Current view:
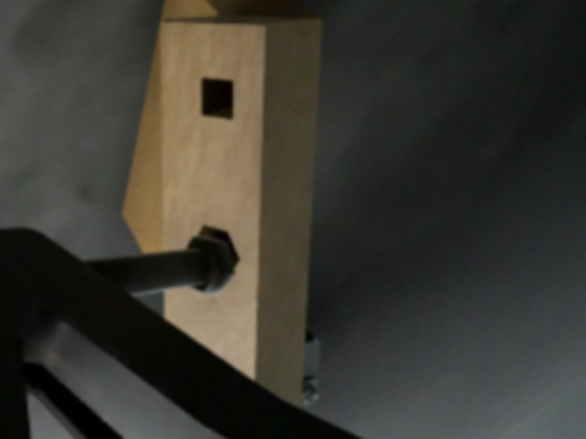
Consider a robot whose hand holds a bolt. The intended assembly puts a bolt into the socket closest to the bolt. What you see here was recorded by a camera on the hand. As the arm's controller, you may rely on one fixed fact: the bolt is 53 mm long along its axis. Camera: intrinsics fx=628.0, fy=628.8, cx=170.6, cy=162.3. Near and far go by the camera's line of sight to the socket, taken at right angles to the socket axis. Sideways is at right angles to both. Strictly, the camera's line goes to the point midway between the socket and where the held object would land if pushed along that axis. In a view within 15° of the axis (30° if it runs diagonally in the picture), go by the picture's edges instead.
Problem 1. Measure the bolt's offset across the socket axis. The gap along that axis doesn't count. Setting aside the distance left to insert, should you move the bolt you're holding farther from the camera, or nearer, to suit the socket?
Farther

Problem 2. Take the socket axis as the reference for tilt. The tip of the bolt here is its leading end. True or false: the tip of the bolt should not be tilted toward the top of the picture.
False

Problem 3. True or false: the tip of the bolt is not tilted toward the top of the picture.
True

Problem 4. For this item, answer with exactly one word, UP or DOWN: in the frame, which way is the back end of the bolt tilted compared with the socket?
UP
